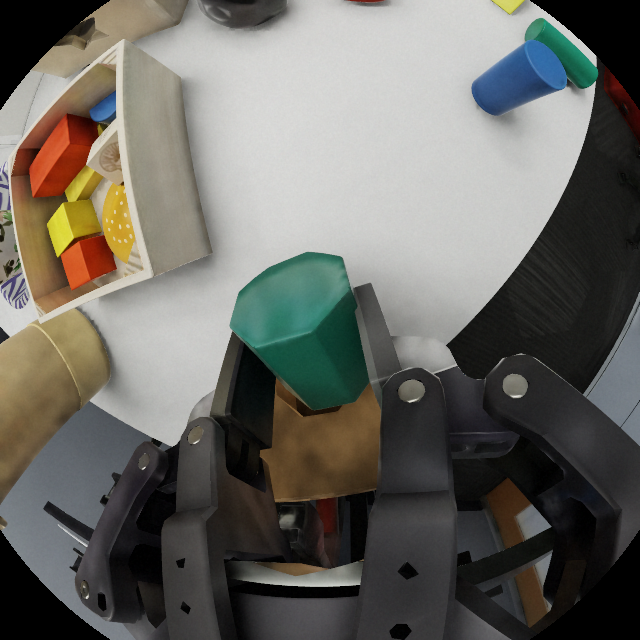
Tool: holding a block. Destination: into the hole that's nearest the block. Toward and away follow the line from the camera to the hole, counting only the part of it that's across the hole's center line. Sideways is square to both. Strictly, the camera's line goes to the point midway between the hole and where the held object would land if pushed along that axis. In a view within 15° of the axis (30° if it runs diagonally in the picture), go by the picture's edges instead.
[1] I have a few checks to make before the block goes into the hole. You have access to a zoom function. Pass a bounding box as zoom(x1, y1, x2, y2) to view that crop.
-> zoom(200, 190, 470, 460)
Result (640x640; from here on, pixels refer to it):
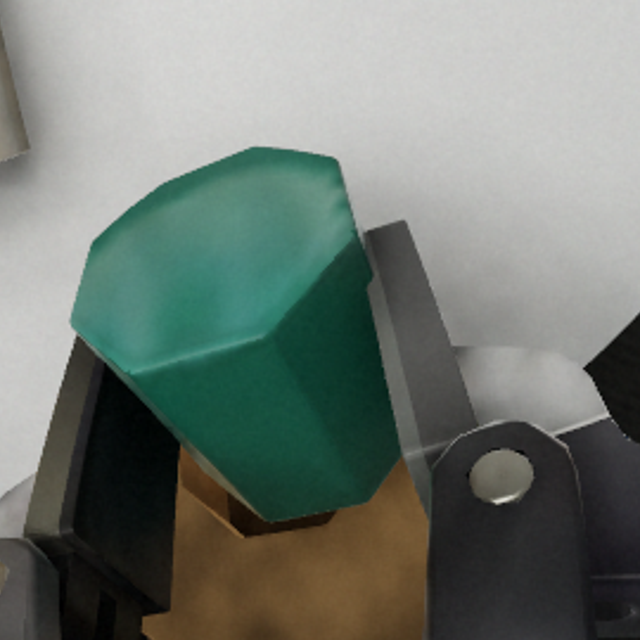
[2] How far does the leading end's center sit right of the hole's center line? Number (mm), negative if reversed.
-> 7.2
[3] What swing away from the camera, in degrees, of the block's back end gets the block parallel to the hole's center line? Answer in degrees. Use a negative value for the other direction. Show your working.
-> If it were straight, the block would be seen about 32° from end-on
It's seen about 39° from end-on
Its back end leans 39 - 32 = 7° away from the camera, so its leading end points towards the camera
Answer: -7
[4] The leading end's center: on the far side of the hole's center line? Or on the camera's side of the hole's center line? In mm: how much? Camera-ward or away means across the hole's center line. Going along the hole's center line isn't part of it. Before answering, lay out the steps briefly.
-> Leading end at (304, 417), hole at (267, 435)
Gap along the axis ≈ 11.9 mm
Pushed straight in, it lands at (322, 445)
Its miss has a component of 40.2 px towards the camera
Scale that way ≈ 4.58 px/mm
Offset = 40.2 / 4.58 = 8.8 mm
Answer: 8.8 mm to the camera's side
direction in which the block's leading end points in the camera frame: [0.35, 0.66, 0.66]
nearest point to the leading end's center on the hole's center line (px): (245, 407)
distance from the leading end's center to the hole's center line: 11.3 mm
